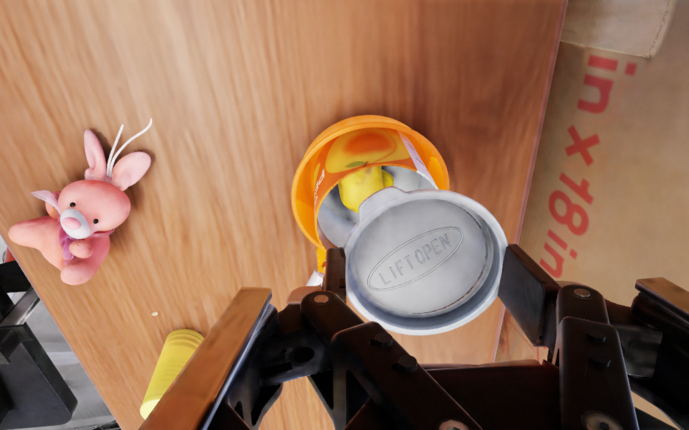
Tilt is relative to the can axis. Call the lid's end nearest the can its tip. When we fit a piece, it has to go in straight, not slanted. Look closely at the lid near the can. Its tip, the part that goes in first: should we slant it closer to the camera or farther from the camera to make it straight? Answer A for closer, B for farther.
A
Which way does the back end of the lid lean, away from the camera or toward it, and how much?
Toward the camera, 9 degrees.
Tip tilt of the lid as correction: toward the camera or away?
As correction, the tip should be tilted 9° toward the camera.
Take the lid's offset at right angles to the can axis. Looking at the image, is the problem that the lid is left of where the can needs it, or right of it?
It's right of it.
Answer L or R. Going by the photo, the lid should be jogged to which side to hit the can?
L
